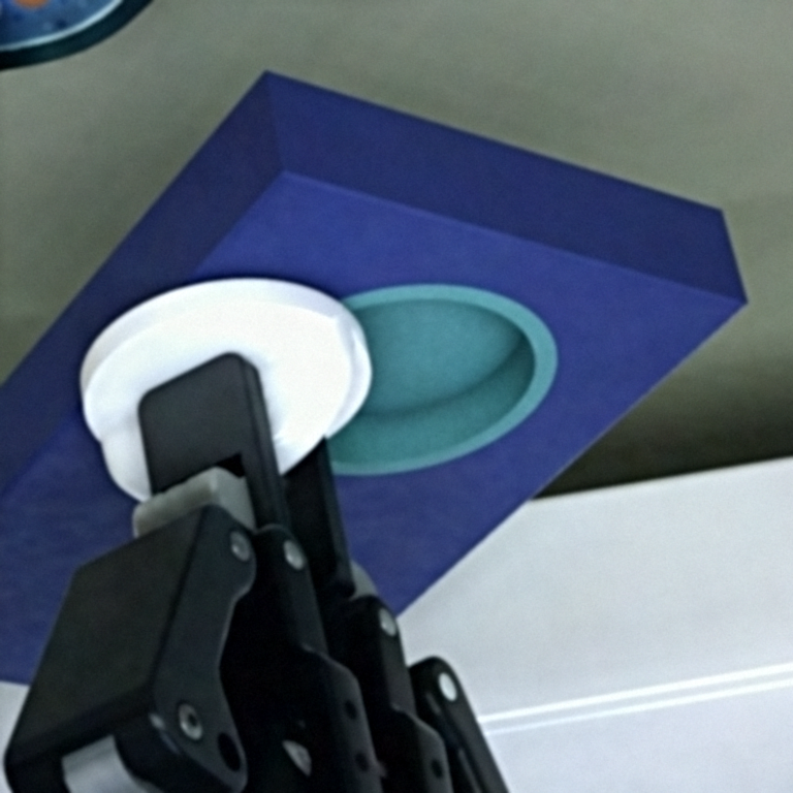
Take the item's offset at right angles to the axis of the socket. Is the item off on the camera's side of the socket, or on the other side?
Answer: the camera's side
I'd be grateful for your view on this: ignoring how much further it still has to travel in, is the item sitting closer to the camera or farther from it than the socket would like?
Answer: closer
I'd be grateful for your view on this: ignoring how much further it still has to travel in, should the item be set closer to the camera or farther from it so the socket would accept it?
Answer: farther
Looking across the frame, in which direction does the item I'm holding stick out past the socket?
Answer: To the left.
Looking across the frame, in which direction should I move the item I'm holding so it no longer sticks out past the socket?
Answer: To the right.
